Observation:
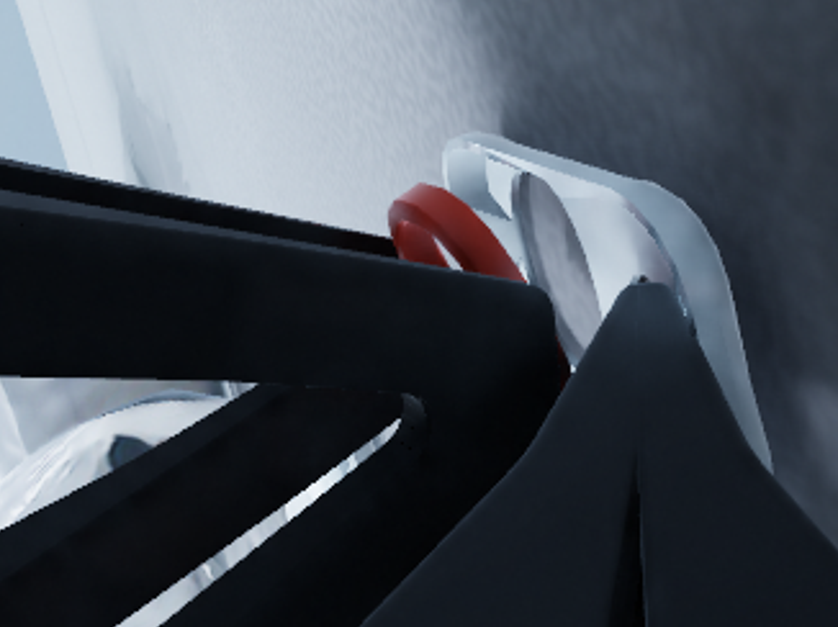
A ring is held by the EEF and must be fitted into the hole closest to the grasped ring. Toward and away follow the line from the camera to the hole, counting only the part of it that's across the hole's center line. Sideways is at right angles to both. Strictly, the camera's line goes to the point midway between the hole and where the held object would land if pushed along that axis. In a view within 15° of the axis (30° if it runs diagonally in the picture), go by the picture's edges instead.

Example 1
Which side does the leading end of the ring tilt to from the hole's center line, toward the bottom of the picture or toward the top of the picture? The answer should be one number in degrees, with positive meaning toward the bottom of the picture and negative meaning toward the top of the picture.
-13

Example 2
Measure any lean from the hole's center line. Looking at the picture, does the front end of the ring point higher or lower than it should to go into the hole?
higher

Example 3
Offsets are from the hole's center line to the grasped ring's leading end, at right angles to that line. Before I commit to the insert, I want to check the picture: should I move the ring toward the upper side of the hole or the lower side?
Move it toward the lower side in the picture.

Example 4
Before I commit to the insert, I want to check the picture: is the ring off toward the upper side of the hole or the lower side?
It's off toward the upper side in the picture.
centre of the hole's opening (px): [571, 321]
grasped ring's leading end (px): [496, 297]
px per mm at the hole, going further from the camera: 3.4
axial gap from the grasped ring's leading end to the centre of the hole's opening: 6 mm
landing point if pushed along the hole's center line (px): [550, 271]
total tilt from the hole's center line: 13°
